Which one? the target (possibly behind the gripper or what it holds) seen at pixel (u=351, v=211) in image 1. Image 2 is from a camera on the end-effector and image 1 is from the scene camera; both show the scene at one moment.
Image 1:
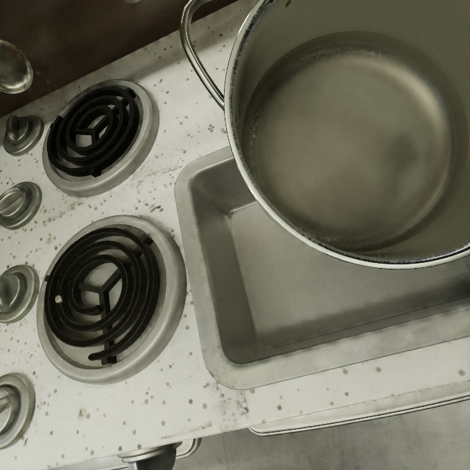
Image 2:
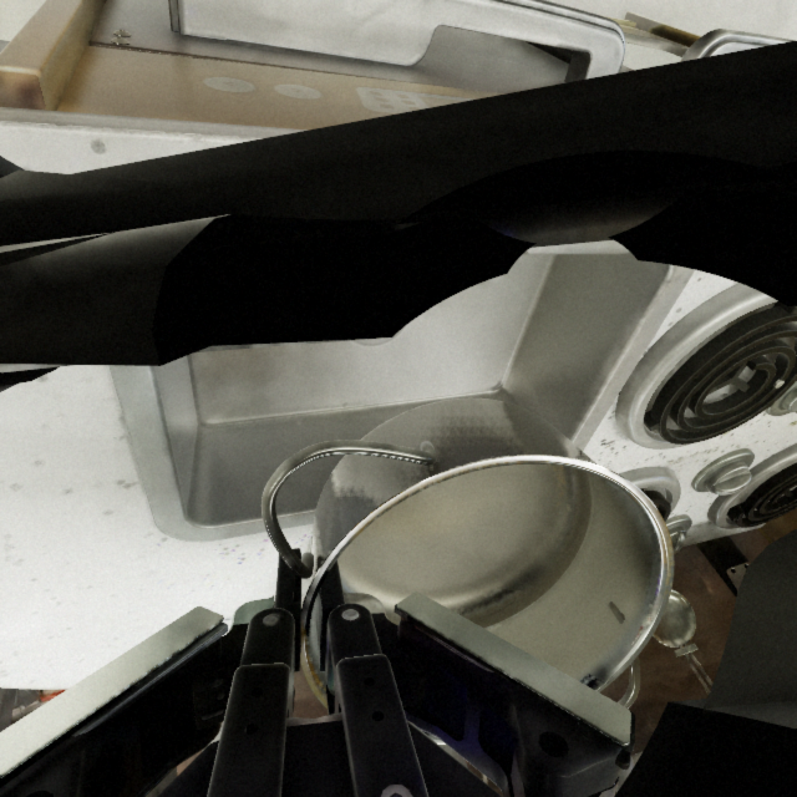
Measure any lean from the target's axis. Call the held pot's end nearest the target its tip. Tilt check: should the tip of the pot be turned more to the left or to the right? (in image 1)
right
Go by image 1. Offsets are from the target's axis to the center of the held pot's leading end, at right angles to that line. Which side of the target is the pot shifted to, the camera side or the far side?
The far side, 16 mm.
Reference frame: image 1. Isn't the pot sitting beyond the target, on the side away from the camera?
Yes
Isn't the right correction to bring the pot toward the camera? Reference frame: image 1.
Yes
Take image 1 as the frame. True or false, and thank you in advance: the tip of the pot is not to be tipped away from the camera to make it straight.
True
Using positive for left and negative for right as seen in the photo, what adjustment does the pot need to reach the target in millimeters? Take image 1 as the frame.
-7 mm
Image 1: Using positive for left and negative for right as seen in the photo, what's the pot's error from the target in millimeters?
+7 mm
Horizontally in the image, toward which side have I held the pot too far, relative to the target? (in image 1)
The left.
